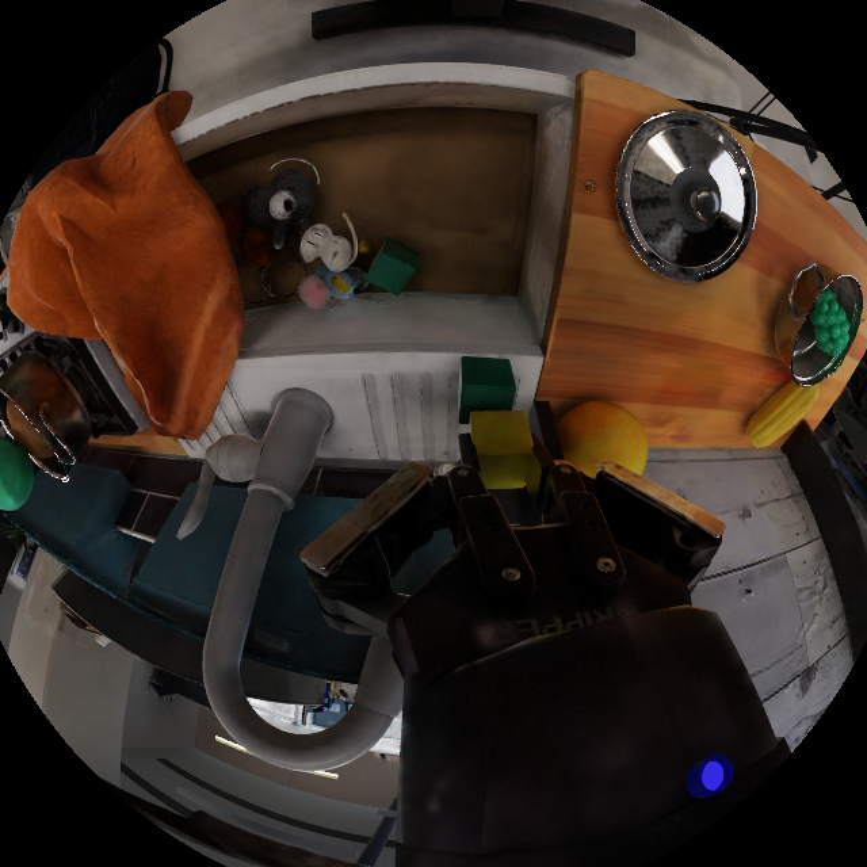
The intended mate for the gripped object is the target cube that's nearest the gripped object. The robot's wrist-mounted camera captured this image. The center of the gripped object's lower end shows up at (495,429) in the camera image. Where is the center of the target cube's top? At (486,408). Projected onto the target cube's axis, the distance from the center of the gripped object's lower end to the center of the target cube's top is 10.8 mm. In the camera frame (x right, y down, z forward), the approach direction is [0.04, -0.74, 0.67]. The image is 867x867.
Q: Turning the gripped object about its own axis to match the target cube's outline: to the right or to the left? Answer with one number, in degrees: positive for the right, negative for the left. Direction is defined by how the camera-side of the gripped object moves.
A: 3
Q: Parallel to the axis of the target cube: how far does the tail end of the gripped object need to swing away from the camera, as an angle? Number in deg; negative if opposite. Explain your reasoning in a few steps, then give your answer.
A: If it were straight, the gripped object would be seen about 47° from end-on
It's seen about 48° from end-on
Its tail end leans 48 - 47 = 1° further from the camera, so its leading end points nearer to the camera
Final answer: -1
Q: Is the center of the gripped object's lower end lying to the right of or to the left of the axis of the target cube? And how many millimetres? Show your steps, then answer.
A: Leading end at (495,429), target cube at (486,408)
Gap along the axis ≈ 10.8 mm
Pushed straight on, it lands at (493,415)
Its miss has a component of 5.8 px to the right
Scale that way ≈ 1.78 px/mm
Offset = 5.8 / 1.78 = 3.3 mm
Final answer: right, 3.3 mm
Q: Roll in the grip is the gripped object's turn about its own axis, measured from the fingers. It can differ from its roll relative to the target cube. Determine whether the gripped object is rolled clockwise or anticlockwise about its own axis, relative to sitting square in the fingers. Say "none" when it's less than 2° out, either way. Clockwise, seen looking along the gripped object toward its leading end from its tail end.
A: none
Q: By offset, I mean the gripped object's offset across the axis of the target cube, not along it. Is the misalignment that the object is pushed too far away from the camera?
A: Yes
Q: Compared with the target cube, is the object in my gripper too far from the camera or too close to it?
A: It's too far from the camera.
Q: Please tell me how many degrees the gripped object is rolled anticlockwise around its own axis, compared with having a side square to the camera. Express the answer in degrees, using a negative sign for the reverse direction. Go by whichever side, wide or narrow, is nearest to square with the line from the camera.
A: -12
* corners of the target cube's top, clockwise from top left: (462,386), (517,389), (508,427), (458,425)
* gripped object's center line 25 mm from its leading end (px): (500,466)
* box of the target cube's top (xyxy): [458, 386, 517, 427]
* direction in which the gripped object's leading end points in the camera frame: [0.01, -0.74, 0.67]
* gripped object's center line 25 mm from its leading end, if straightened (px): (499,466)
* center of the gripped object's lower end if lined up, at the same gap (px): (488,422)
